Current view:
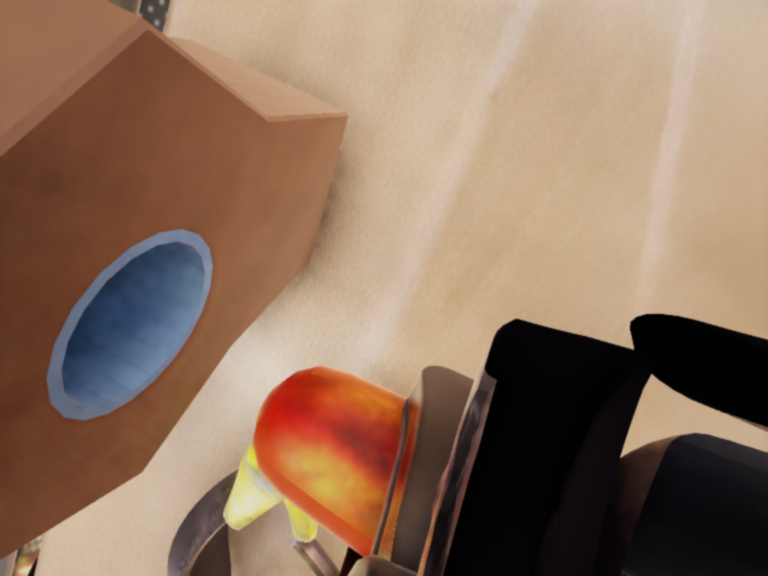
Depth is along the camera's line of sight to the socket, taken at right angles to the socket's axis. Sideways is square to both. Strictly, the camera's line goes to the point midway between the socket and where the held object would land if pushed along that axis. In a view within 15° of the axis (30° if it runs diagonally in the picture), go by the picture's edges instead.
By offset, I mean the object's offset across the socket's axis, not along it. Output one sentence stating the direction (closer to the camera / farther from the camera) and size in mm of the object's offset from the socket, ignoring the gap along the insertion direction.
The object is 14.7 mm farther from the camera.
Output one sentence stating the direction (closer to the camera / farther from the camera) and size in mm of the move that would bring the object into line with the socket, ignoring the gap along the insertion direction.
Move it 14.7 mm closer to the camera.
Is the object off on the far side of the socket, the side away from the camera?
Yes
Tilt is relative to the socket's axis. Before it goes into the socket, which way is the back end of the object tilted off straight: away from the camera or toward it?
The back end is tilted 3° toward the camera.
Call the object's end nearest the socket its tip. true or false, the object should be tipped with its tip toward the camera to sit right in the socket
true
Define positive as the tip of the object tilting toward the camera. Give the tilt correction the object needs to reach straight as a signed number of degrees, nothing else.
3
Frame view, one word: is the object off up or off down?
down
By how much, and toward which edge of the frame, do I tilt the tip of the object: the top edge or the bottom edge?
2° toward the bottom edge
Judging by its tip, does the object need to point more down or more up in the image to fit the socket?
down
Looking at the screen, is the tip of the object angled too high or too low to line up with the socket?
Too high
